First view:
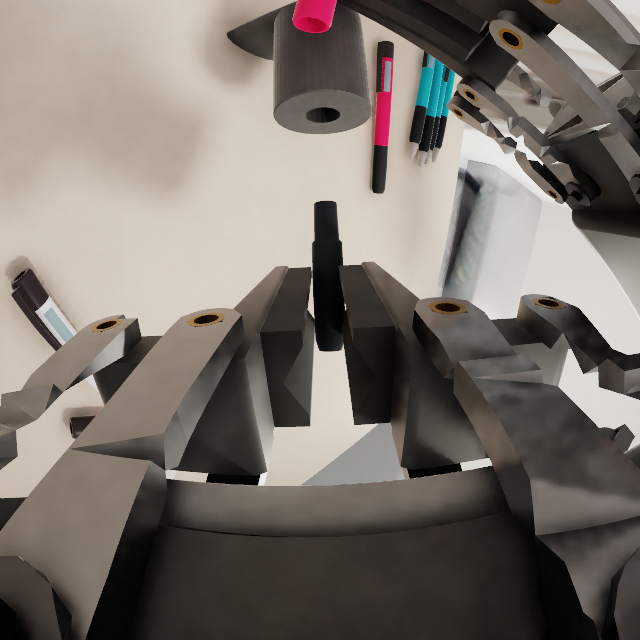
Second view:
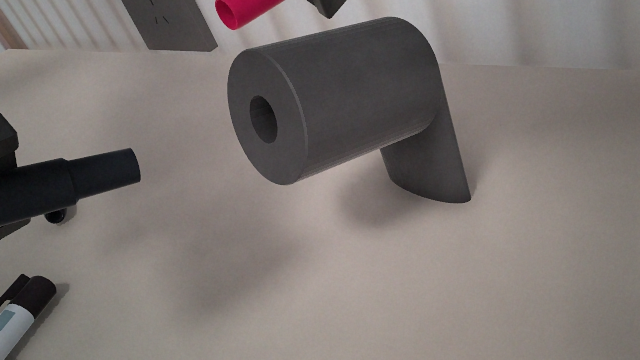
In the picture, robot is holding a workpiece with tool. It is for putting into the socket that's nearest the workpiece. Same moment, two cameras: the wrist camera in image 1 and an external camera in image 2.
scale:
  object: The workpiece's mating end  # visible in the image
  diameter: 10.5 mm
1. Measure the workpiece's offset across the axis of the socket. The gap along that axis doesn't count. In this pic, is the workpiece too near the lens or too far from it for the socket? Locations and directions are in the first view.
Too far

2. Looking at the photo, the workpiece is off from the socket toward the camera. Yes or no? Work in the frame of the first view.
No

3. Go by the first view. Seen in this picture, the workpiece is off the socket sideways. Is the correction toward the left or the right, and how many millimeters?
Toward the right, 0.6 mm

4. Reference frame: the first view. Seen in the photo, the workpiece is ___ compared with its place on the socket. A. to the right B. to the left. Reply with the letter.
B

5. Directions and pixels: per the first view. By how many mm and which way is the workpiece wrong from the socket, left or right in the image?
0.6 mm left

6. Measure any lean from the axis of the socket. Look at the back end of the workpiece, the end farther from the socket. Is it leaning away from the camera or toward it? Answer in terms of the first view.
Toward it

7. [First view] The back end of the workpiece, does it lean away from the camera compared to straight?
No
